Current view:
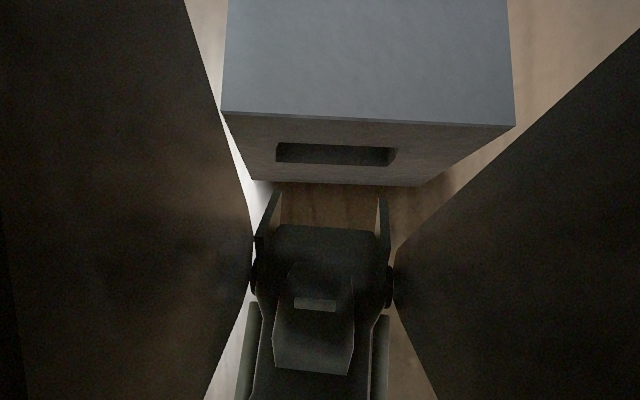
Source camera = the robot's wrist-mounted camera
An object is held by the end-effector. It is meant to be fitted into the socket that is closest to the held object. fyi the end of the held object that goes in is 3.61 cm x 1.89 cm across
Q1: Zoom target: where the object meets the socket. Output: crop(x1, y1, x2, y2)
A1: crop(110, 20, 490, 400)
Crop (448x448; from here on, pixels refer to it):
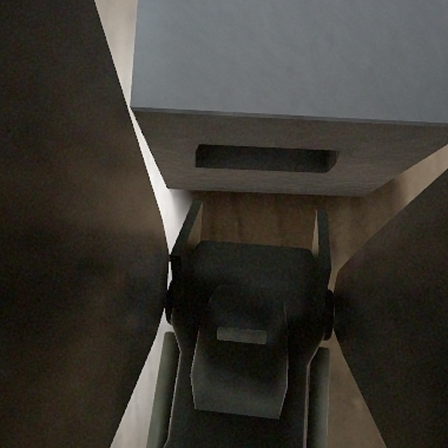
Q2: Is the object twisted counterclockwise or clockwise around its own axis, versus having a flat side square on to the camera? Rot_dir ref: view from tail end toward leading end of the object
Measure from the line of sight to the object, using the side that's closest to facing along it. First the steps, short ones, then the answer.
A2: Across its leading end, its midline runs from (192, 199) to (327, 209)
Square to the camera, that would run from (191, 197) to (326, 211)
So it's rolled about 5° counterclockwise
So: Counterclockwise
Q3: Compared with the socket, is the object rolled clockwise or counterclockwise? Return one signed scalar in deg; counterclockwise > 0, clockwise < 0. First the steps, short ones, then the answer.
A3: Across its leading end, its midline runs from (192, 199) to (327, 209)
Matched to the socket, that would run from (191, 195) to (325, 212)
So it's rolled about 9° counterclockwise
So: 9
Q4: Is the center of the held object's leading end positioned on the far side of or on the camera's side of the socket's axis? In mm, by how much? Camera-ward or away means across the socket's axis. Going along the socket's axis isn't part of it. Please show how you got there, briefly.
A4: Leading end at (258, 204), socket at (265, 159)
Gap along the axis ≈ 14.1 mm
Pushed straight in, it lands at (259, 145)
Its miss has a component of 14.2 px towards the camera
Scale that way ≈ 1.24 px/mm
Offset = 14.2 / 1.24 = 11.5 mm
So: 11.5 mm to the camera's side
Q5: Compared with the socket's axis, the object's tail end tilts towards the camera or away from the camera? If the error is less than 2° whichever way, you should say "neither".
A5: Towards
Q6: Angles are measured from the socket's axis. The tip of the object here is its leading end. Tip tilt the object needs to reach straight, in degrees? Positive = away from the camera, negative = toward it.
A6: -9°
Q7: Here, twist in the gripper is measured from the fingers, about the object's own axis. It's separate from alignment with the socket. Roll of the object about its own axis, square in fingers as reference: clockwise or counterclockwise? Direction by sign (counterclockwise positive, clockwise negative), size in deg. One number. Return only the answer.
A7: 9
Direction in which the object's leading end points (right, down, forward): [0.10, -0.94, 0.33]
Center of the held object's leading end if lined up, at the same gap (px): (264, 213)
